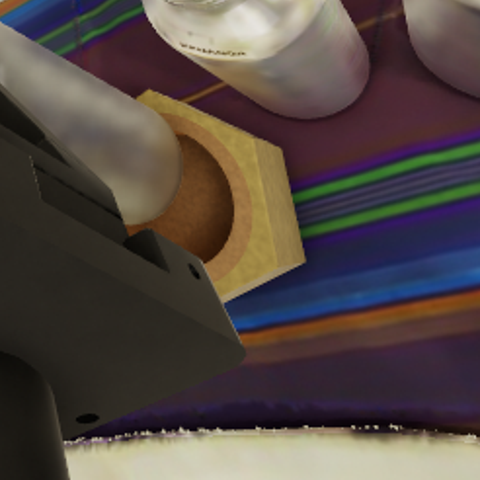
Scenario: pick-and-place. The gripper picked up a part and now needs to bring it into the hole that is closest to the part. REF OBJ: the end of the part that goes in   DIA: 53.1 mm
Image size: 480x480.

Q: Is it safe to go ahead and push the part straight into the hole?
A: Not yet. Tilt the part's rear end 8° down in the image and 5° toward the camera, pivoting on its leading end. Move the part 11.9 mm down in the image and 12.4 mm toward the camera. Then push it straight in.
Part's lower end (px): (126, 161)
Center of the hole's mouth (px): (161, 194)
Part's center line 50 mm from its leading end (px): (61, 133)
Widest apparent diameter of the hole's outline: 151 px
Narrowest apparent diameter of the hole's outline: 125 px
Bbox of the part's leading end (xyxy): [76, 104, 184, 224]
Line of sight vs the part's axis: 31°
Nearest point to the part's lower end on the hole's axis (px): (155, 194)
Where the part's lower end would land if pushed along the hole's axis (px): (132, 162)
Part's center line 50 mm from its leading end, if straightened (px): (69, 151)
